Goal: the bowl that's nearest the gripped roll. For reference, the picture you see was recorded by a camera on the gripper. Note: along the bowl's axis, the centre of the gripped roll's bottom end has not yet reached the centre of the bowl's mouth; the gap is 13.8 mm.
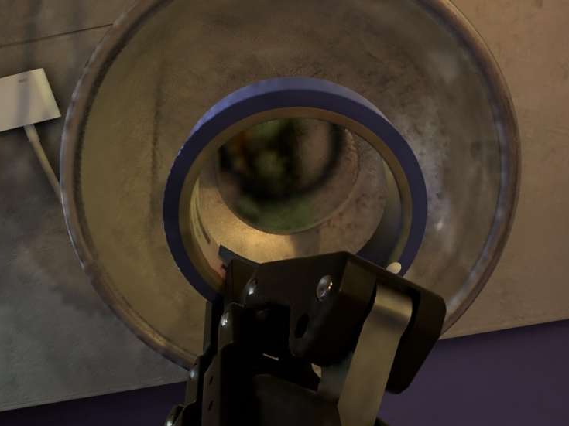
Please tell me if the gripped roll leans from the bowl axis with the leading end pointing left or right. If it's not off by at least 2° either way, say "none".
none

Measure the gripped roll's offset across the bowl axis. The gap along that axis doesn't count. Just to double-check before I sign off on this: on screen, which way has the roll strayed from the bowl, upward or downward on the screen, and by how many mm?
Upward, 3.8 mm

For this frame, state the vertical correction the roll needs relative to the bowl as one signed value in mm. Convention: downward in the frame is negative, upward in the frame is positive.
-3.8 mm

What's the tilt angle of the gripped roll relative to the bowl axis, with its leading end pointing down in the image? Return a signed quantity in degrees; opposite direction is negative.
-9

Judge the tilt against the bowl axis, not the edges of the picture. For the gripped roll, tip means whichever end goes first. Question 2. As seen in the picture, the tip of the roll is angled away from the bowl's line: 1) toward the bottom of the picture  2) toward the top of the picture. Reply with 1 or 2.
2

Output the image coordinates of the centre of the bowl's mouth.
(292, 197)

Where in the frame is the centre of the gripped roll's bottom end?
(292, 196)

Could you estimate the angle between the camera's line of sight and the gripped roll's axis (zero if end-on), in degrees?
23°

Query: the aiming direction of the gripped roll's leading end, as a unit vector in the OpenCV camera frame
[-0.01, -0.43, 0.90]

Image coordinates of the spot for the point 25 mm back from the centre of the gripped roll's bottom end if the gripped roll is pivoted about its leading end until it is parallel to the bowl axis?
(296, 214)

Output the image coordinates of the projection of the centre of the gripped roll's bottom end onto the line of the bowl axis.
(293, 206)

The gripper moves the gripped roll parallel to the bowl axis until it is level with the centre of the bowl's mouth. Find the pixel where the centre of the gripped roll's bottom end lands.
(291, 189)

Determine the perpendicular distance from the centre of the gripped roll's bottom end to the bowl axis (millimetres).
3.9 mm

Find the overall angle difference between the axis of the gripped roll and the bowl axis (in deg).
9°
